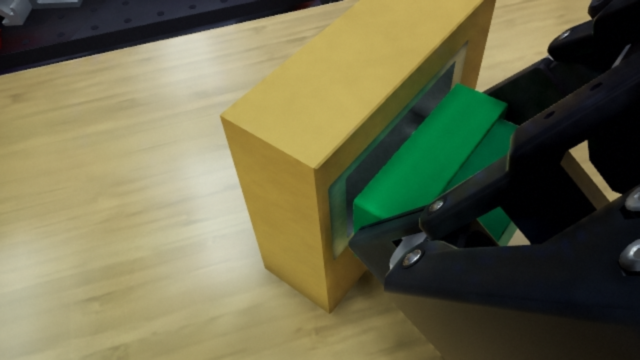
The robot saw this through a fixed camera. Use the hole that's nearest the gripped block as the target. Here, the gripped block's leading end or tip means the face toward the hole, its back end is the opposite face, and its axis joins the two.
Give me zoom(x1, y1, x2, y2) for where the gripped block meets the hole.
zoom(250, 20, 560, 330)
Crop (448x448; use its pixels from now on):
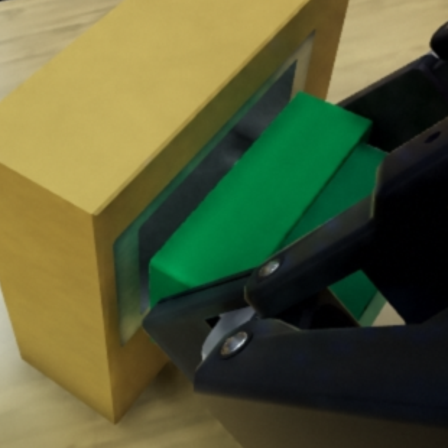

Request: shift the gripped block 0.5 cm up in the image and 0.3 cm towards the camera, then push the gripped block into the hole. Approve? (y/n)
Yes. It's already straight, so go ahead.
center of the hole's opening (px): (220, 185)
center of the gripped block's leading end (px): (226, 213)
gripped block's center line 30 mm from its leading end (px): (344, 272)
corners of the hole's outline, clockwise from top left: (297, 57), (280, 153), (140, 316), (137, 229)
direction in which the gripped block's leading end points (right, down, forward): [-0.79, -0.44, 0.42]
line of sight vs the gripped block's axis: 73 degrees
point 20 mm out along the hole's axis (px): (296, 223)
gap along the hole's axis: 0.4 cm
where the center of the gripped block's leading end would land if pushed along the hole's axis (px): (213, 206)
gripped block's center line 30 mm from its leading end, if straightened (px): (343, 273)
